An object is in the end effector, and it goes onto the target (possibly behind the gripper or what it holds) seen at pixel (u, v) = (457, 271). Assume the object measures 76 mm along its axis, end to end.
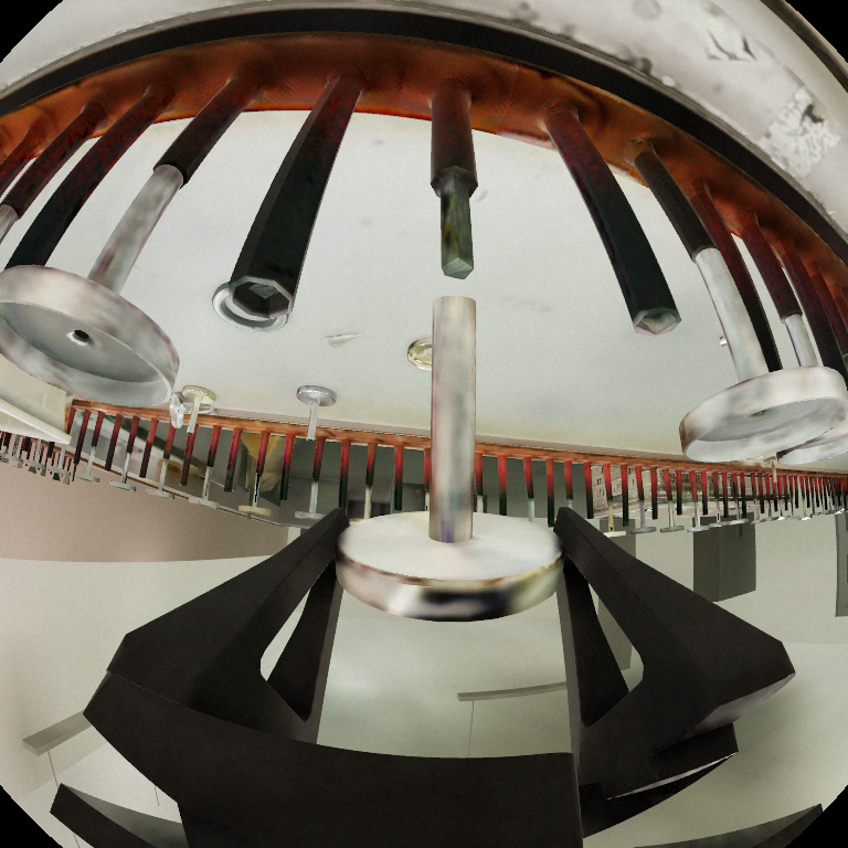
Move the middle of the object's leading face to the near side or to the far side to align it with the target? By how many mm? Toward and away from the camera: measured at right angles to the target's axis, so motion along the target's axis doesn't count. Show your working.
Leading end at (454, 302), target at (457, 271)
Gap along the axis ≈ 4.1 mm
Pushed straight on, it lands at (454, 291)
Its miss has a component of 20.3 px to the far side
Scale that way ≈ 2.25 px/mm
Offset = 20.3 / 2.25 = 9.0 mm
Answer: near side, 9.0 mm

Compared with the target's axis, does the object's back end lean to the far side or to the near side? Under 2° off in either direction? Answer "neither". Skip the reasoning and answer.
far side
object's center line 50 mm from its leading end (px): (452, 479)
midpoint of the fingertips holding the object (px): (450, 525)
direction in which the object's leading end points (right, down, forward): [0.02, -1.00, -0.01]
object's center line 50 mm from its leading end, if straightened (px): (448, 478)
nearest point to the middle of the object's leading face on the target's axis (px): (457, 282)
